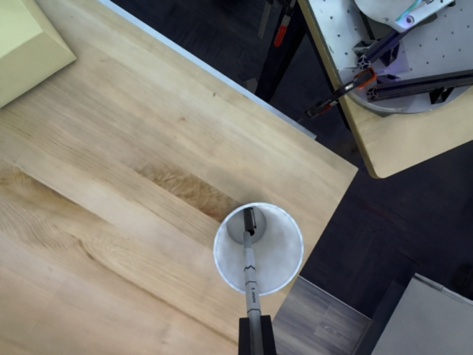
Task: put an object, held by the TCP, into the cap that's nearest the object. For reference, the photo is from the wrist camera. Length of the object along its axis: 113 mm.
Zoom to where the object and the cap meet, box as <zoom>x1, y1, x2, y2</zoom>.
<zoom>200, 190, 300, 290</zoom>
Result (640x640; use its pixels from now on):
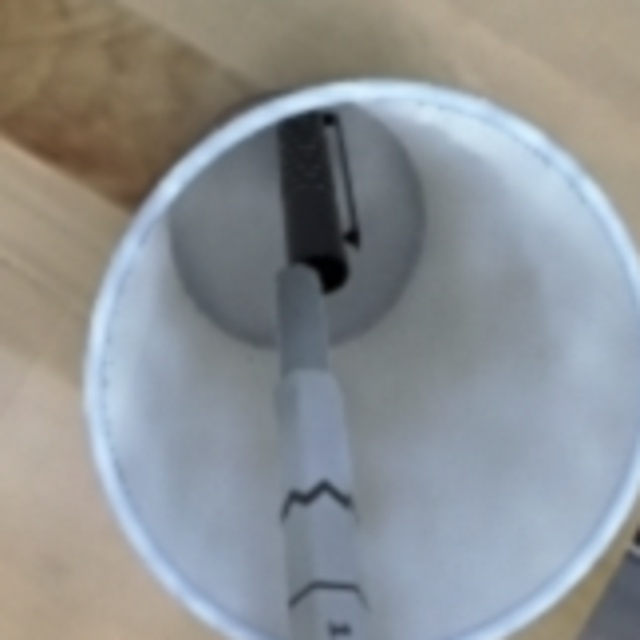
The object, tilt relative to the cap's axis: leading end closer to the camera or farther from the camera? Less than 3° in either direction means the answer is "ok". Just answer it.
farther
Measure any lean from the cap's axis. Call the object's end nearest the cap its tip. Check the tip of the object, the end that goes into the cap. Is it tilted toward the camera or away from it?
Away from it
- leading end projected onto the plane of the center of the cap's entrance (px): [294, 261]
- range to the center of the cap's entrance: 23.2 cm
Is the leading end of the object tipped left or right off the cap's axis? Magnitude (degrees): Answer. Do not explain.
0°
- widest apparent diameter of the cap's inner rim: 52 px
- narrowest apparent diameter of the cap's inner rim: 36 px
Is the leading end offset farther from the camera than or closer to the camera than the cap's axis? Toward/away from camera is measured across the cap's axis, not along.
closer
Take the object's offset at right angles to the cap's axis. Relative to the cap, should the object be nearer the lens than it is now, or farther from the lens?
Farther
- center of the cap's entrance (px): [318, 275]
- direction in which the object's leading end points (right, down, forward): [-0.02, -0.40, 0.91]
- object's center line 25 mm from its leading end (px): [306, 384]
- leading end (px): [296, 282]
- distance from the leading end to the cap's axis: 6.4 mm
